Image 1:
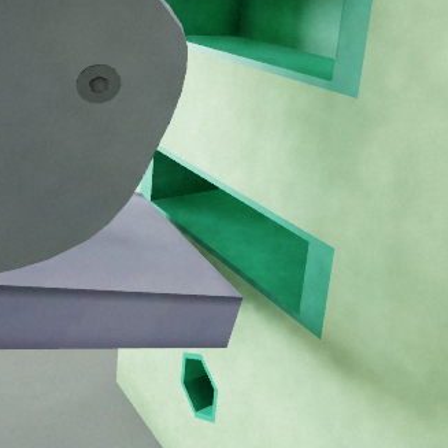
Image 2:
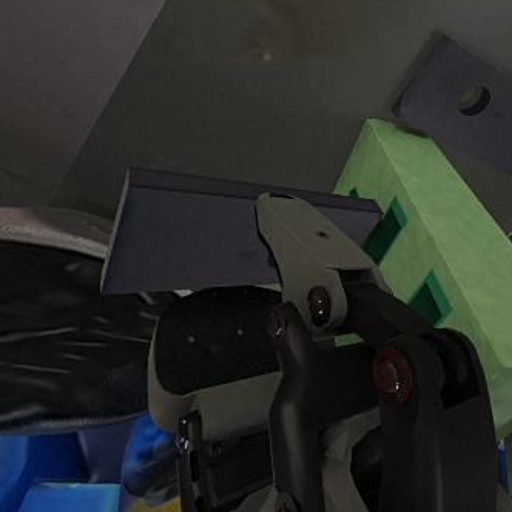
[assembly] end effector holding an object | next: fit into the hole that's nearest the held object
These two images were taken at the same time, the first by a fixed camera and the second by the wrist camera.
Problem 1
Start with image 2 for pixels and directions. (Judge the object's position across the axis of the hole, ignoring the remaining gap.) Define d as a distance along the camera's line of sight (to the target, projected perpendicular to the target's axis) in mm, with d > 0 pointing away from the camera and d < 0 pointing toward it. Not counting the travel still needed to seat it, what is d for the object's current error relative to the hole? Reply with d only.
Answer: 4.5
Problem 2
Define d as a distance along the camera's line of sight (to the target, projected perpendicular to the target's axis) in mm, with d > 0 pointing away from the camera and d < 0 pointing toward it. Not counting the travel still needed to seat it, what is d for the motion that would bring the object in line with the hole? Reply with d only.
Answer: -4.5
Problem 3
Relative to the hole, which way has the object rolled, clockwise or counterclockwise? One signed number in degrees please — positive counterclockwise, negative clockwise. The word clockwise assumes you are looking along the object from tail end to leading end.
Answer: +0.1
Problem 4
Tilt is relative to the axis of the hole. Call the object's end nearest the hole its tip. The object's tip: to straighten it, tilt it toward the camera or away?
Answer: Toward, by 14.8°.
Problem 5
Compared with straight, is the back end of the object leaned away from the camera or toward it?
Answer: Toward the camera
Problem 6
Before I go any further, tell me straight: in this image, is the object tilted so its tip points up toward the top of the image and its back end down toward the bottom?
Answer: Yes
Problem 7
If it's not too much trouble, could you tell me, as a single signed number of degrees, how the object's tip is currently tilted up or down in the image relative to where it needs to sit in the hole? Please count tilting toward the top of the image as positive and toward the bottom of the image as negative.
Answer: +5.0°
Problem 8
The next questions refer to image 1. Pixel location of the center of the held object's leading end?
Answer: (176, 256)
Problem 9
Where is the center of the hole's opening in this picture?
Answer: (214, 217)
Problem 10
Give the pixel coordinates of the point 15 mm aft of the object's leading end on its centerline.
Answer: (105, 251)
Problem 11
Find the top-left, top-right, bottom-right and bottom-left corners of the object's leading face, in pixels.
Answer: (141, 192), (243, 297), (226, 348), (130, 229)
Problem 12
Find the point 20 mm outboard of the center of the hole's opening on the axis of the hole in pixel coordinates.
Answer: (124, 235)
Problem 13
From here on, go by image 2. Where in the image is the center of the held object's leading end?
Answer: (354, 241)
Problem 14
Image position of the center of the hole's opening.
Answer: (372, 256)
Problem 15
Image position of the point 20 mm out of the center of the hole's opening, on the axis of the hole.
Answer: (333, 252)
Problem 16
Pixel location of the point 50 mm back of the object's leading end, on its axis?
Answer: (261, 241)
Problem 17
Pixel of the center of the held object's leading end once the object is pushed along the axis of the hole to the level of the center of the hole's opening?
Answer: (368, 243)
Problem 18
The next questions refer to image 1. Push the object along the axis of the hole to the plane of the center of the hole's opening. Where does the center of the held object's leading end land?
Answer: (209, 248)
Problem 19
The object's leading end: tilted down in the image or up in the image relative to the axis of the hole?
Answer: down
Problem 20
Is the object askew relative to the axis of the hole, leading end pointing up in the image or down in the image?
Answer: down
